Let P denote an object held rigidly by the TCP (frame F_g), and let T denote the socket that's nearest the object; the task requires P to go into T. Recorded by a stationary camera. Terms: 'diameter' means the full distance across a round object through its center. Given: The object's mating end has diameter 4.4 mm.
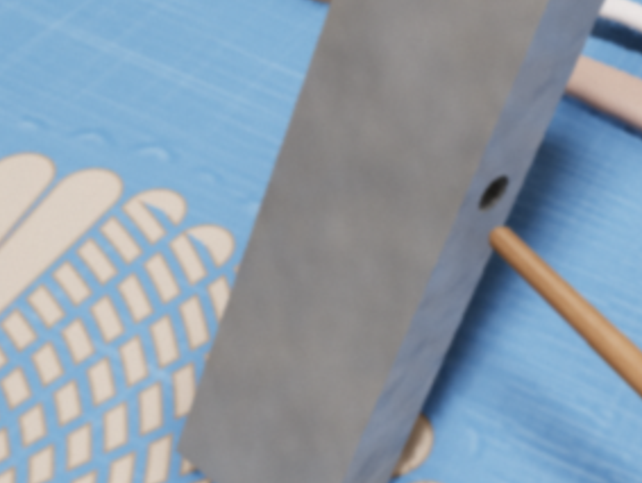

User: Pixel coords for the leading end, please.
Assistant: (494, 231)
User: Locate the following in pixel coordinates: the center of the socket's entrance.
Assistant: (493, 194)
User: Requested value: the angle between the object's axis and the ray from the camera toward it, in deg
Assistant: 71.6 deg
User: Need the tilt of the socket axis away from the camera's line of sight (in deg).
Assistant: 67.0 deg
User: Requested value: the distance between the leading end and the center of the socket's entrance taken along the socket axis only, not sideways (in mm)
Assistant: 4.6 mm
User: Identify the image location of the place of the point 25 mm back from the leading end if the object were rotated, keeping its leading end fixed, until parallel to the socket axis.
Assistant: (627, 323)
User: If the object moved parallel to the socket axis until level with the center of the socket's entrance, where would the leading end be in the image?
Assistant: (470, 215)
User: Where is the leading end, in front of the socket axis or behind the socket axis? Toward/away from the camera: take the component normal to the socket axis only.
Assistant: in front
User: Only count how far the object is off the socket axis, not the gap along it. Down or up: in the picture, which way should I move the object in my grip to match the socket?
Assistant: up
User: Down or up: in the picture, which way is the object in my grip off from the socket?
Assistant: down
